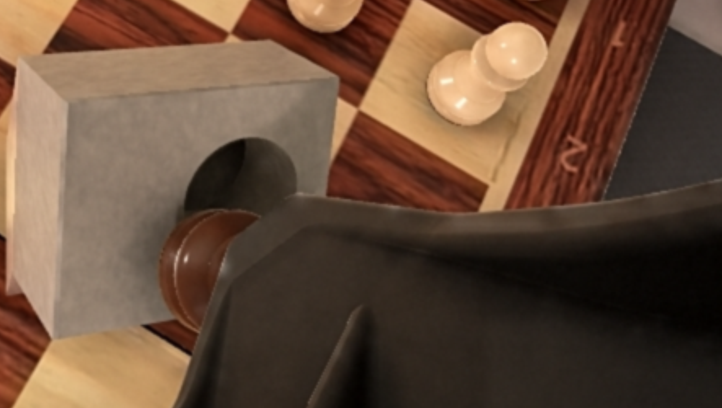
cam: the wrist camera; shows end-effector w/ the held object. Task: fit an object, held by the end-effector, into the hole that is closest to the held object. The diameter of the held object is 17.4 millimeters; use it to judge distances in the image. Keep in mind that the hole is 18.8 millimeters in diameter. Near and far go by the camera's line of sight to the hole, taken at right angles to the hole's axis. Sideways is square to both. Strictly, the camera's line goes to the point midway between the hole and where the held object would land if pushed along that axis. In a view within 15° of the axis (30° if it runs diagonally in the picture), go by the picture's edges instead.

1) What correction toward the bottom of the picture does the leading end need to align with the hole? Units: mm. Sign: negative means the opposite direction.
-10.4
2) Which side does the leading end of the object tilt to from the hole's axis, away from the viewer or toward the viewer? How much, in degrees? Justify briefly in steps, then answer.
Leading end at (214, 271)
10 mm back along its center line: (247, 277)
If it were straight, that would be at (249, 306)
The difference has a component of 16.9 px toward the viewer
At about 5.82 px/mm, that's 16.9 / 5.82 = 2.9 mm
Its back end leans asin(2.9 / 10) = 17° that way, so its leading end points away from the viewer
Answer: Away, 17 deg
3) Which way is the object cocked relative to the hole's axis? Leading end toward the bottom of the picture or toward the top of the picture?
Down
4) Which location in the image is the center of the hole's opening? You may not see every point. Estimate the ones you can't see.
(241, 197)
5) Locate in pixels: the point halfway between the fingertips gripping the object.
(313, 252)
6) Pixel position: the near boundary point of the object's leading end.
(168, 235)
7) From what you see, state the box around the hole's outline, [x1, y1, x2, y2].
[184, 137, 297, 255]
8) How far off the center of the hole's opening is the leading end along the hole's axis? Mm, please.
6.3 mm
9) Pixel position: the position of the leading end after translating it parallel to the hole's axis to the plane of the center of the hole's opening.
(194, 250)
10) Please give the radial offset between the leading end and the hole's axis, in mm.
10.4 mm
